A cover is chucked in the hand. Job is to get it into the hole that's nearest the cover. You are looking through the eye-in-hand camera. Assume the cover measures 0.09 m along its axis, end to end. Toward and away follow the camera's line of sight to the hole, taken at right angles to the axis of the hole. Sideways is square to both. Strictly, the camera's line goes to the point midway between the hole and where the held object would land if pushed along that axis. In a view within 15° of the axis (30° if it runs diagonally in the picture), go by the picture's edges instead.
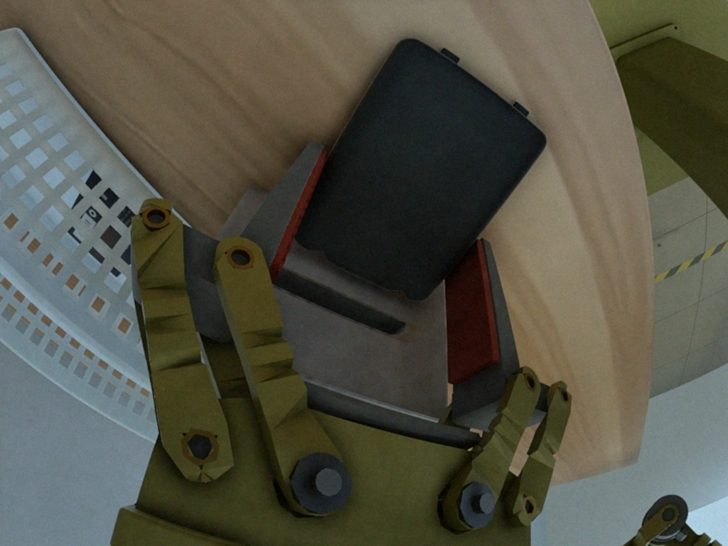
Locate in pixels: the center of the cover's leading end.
(357, 275)

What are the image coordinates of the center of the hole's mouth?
(329, 299)

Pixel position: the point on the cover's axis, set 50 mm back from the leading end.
(428, 172)

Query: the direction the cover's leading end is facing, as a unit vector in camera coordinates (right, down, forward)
[-0.50, 0.73, 0.46]

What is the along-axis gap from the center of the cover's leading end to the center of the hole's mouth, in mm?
2.0 mm

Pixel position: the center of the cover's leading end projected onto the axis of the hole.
(331, 296)

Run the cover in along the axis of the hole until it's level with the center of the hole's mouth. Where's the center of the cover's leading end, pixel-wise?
(355, 278)

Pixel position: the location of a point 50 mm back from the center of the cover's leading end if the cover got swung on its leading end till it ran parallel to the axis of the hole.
(430, 185)

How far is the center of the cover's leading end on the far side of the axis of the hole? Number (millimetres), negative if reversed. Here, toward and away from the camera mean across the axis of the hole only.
18.1

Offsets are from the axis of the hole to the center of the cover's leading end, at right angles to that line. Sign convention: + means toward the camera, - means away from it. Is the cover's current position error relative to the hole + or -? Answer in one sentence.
The error is -.

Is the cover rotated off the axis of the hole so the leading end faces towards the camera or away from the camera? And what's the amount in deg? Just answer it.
towards, 14°

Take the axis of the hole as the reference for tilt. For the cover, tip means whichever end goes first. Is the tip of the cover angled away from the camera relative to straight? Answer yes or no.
no
